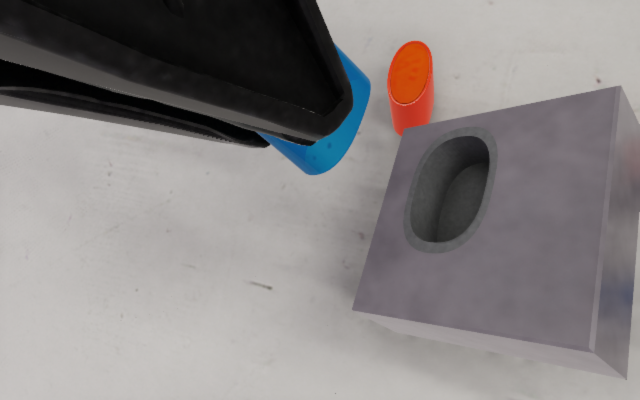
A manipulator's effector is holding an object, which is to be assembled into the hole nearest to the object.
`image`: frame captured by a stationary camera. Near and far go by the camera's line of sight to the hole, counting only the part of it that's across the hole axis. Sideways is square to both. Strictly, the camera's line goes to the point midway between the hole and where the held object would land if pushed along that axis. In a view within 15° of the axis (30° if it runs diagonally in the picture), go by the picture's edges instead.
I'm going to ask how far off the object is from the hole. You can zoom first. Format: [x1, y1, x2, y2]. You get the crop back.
[280, 0, 610, 330]
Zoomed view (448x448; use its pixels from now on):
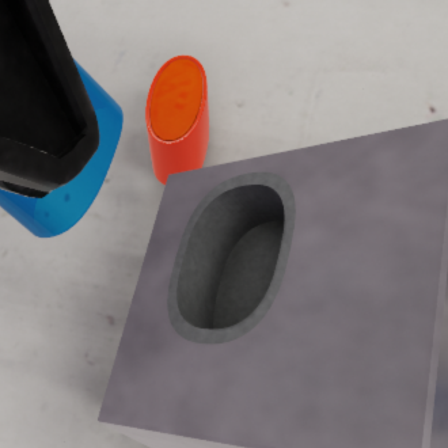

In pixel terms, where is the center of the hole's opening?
[228, 254]

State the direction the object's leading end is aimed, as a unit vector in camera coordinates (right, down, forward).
[0.65, 0.49, 0.59]

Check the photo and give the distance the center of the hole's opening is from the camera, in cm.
13.0 cm

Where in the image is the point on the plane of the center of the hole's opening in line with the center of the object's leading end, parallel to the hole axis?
[206, 279]

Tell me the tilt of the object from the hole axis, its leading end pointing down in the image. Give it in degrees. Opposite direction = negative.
+2

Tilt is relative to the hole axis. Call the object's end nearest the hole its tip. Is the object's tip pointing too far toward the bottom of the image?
Yes

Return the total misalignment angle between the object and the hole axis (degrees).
2
